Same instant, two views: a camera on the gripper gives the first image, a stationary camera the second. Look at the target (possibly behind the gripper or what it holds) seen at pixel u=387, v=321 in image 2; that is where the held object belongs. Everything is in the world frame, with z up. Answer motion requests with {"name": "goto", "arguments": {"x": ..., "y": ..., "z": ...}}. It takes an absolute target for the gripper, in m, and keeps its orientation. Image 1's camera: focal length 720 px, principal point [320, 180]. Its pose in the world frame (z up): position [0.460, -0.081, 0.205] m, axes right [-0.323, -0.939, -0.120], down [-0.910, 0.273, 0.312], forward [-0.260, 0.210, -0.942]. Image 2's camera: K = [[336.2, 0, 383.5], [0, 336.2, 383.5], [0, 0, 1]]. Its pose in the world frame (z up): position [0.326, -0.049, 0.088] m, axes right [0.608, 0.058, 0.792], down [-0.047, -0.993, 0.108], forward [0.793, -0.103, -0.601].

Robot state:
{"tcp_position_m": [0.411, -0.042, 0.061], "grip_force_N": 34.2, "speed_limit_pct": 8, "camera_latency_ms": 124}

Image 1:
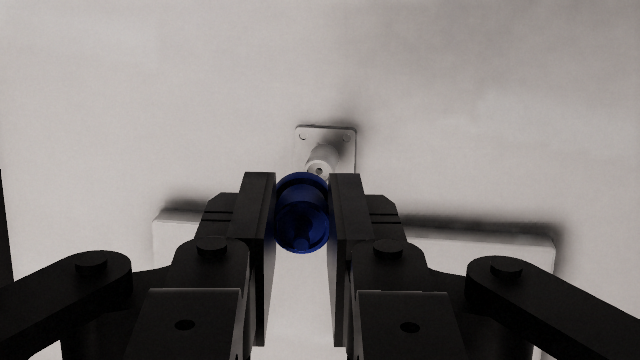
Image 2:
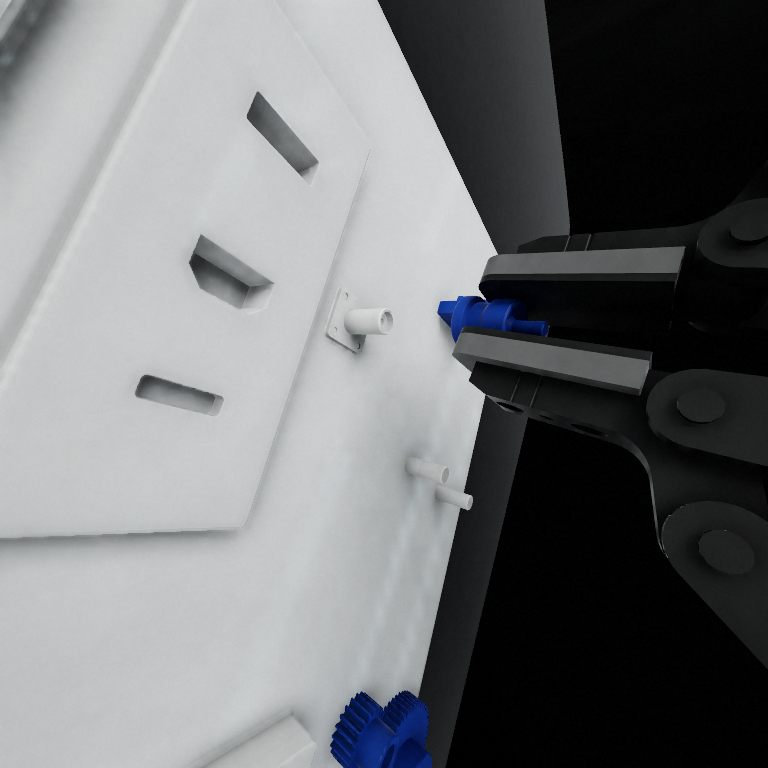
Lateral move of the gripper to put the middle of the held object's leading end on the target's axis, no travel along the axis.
{"name": "goto", "arguments": {"x": 0.409, "y": -0.042, "z": 0.061}}
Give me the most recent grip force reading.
34.2 N
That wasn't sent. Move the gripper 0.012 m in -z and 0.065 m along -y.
{"name": "goto", "arguments": {"x": 0.411, "y": -0.107, "z": 0.049}}
